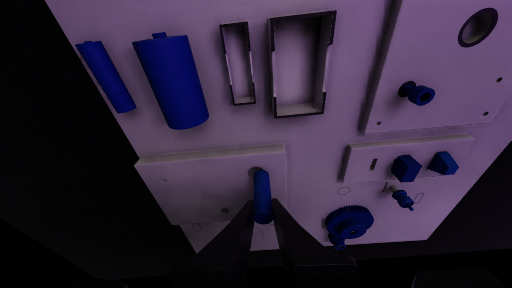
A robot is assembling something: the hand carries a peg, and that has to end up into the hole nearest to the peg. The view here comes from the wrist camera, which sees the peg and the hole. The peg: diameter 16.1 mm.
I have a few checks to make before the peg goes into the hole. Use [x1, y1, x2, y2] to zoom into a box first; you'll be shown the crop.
[200, 140, 300, 240]
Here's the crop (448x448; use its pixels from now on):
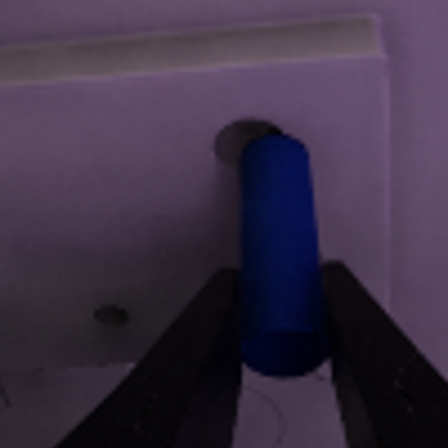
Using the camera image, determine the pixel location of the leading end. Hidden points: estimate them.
[274, 158]
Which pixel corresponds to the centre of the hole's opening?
[250, 147]
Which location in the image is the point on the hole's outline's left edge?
[213, 148]
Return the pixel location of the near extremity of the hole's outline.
[248, 119]
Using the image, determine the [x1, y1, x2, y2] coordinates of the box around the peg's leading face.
[239, 131, 309, 182]
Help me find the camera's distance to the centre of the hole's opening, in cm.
18.5 cm
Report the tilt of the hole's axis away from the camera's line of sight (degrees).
44
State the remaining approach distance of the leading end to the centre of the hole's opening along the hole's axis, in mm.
1.7 mm
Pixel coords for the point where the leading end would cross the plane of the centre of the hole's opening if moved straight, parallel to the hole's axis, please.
[274, 152]
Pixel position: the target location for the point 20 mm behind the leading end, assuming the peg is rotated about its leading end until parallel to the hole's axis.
[278, 226]
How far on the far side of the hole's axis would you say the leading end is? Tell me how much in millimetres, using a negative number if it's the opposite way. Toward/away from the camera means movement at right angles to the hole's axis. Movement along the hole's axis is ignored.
2.0
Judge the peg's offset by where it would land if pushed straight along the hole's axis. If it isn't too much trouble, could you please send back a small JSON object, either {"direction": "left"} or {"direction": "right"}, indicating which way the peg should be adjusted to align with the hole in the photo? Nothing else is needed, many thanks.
{"direction": "left"}
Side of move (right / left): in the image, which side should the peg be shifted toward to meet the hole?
Left
